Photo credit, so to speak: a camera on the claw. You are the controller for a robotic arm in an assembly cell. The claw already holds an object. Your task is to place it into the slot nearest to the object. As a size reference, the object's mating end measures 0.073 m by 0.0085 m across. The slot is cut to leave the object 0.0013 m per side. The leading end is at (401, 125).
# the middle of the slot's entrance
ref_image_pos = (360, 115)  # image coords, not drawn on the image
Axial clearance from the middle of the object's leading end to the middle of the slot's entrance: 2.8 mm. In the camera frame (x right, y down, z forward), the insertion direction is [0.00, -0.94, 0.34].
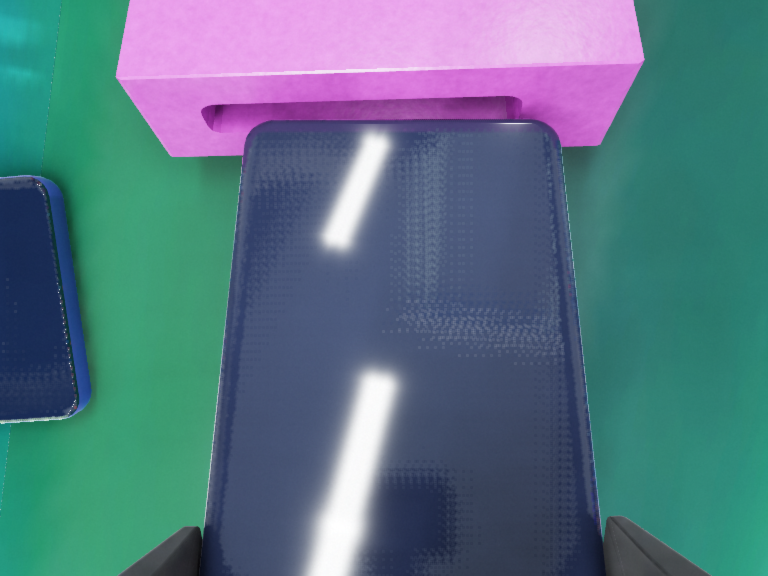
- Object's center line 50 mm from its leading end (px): (401, 329)
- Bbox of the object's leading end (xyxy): [255, 114, 548, 136]
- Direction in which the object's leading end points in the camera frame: [0.01, -0.94, 0.34]
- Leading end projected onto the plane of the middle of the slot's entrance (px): (401, 115)
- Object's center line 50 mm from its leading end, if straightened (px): (404, 328)

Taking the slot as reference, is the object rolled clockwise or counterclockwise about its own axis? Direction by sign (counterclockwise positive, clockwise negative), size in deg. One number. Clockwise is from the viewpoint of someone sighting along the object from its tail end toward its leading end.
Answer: -1.3

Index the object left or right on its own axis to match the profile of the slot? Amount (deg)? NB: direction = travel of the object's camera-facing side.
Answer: Left, 1.3 degrees

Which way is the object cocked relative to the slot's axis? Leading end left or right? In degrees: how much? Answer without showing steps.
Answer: Right, 0.8 degrees

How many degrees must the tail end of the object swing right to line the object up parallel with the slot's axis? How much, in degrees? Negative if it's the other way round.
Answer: 0.8

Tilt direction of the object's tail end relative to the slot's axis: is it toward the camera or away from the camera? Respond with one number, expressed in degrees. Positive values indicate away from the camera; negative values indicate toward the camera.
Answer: 0.5
